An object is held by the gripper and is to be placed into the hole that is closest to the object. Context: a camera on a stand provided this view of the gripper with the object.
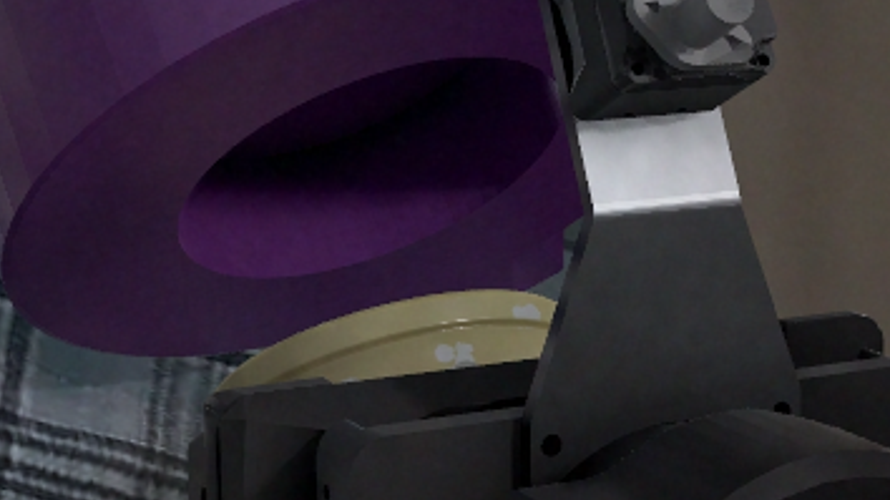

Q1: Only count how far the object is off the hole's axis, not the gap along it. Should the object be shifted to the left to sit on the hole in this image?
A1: No

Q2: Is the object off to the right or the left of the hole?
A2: It's off to the left.

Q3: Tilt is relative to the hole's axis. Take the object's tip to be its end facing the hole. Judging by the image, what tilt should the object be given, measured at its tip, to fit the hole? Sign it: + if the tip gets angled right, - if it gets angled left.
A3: -6°

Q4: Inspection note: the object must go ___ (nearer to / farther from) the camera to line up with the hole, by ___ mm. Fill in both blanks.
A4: Nearer to, 9.7 mm

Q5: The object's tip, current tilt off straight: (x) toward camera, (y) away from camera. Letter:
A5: x
